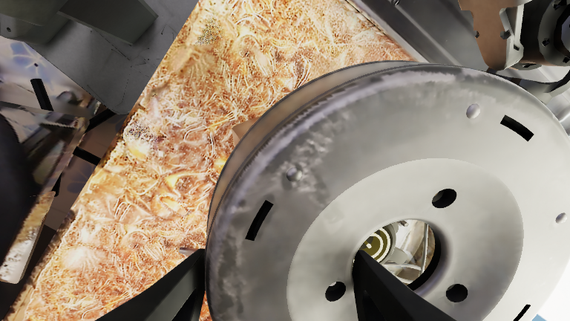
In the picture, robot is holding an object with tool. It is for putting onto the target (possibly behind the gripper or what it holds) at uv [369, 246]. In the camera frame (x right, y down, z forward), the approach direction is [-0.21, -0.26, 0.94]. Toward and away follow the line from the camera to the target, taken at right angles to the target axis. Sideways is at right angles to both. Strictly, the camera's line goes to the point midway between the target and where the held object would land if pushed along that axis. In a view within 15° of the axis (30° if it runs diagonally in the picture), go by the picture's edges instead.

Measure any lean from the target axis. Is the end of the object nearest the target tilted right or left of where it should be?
right
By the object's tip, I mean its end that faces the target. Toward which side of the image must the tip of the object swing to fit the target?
Left
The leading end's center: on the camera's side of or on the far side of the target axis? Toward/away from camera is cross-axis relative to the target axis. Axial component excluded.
Camera's side
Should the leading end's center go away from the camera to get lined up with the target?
Yes
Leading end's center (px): (373, 232)
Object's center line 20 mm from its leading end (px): (396, 259)
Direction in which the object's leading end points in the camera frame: [-0.15, -0.32, 0.94]
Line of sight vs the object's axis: 42 degrees
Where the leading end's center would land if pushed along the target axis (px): (357, 216)
